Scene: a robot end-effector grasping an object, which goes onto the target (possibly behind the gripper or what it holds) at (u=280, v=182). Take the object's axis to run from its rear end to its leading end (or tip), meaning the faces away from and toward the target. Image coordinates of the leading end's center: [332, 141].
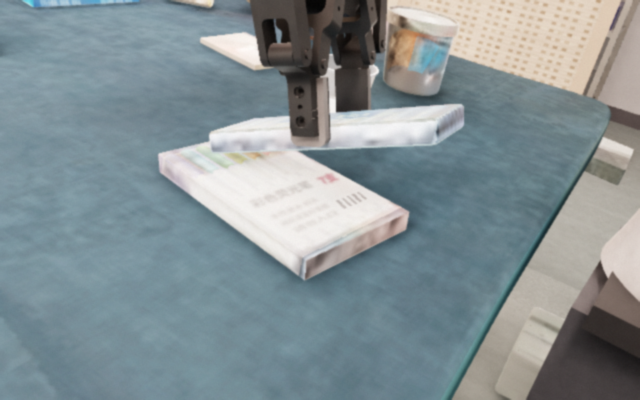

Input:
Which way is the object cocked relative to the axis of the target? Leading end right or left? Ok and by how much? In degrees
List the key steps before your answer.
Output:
Leading end at [332, 141]
10 mm back along its center line: [330, 124]
If it were straight, that would be at [336, 126]
The difference has a component of 5.1 px left
At about 1.66 px/mm, that's 5.1 / 1.66 = 3.1 mm
Its rear end leans asin(3.1 / 10) = 18° that way, so its leading end points right
Answer: right, 18°

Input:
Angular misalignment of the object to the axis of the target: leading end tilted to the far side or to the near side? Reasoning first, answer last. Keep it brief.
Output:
Leading end at [332, 141]
10 mm back along its center line: [330, 124]
If it were straight, that would be at [336, 126]
The difference has a component of 1.3 px to the far side
At about 0.6 px/mm, that's 1.3 / 0.6 = 2.2 mm
Its rear end leans asin(2.2 / 10) = 13° that way, so its leading end points to the near side
Answer: near side

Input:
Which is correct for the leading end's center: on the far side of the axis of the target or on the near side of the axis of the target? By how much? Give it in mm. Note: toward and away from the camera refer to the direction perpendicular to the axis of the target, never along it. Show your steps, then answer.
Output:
Leading end at [332, 141], target at [280, 182]
Gap along the axis ≈ 31.7 mm
Pushed straight on, it lands at [323, 186]
Its miss has a component of 3.6 px to the far side
Scale that way ≈ 0.72 px/mm
Offset = 3.6 / 0.72 = 5.0 mm
Answer: far side, 5.0 mm

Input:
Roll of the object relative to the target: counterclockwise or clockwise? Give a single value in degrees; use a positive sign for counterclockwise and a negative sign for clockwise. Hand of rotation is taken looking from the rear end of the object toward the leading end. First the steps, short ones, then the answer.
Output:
Across its leading end, its midline runs from [233, 145] to [453, 135]
Matched to the target, that would run from [253, 139] to [438, 143]
So it's rolled about 15° counterclockwise
Answer: 15

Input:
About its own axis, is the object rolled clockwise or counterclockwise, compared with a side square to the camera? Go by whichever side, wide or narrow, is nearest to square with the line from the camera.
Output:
clockwise

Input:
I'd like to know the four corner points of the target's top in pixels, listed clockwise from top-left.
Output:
[151, 152], [262, 128], [410, 211], [306, 260]

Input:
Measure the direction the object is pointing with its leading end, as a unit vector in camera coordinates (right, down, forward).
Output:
[0.13, 0.96, 0.25]

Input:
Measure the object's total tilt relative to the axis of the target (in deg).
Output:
22°
